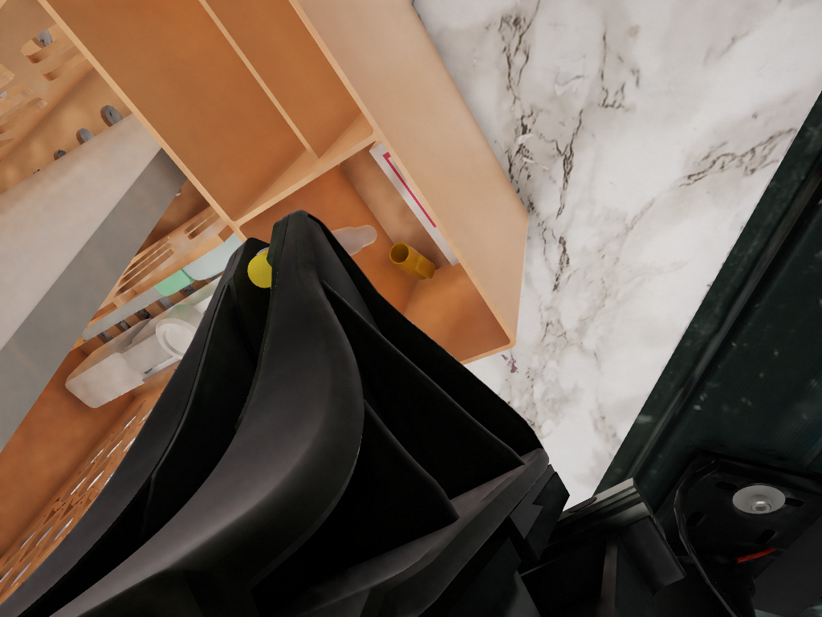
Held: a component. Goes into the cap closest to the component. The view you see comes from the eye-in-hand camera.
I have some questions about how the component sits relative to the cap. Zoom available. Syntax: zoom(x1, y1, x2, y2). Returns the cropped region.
zoom(310, 150, 440, 280)
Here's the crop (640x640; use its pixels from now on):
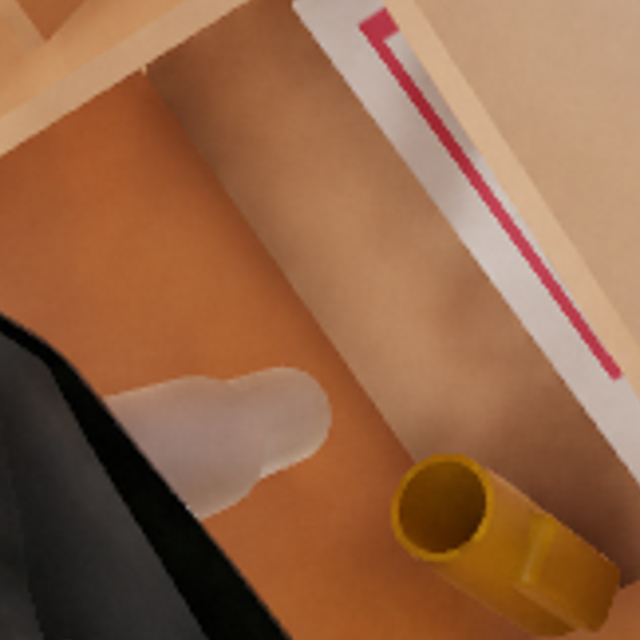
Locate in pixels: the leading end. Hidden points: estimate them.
x=284, y=414
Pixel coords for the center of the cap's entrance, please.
x=442, y=507
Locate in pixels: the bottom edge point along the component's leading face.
x=288, y=463
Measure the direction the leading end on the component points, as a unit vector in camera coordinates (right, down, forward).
[0.15, -0.21, 0.97]
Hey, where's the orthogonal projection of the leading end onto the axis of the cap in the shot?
x=320, y=421
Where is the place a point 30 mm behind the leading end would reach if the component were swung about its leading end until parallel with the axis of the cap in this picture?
x=94, y=284
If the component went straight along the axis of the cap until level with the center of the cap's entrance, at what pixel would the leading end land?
x=408, y=500
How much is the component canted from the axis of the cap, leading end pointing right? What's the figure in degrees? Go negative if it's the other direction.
-10.9
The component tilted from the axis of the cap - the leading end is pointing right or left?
Left
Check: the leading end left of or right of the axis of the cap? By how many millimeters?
Left, 3 mm
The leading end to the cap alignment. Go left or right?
Right
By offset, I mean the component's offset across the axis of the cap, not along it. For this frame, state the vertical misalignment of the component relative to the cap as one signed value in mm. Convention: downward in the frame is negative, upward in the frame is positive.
+1 mm
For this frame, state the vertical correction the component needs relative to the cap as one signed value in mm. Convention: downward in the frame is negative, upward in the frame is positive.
-1 mm
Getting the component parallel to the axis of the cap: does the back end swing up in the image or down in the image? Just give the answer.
Up
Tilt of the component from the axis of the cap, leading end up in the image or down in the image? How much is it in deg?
Up, 23.0°
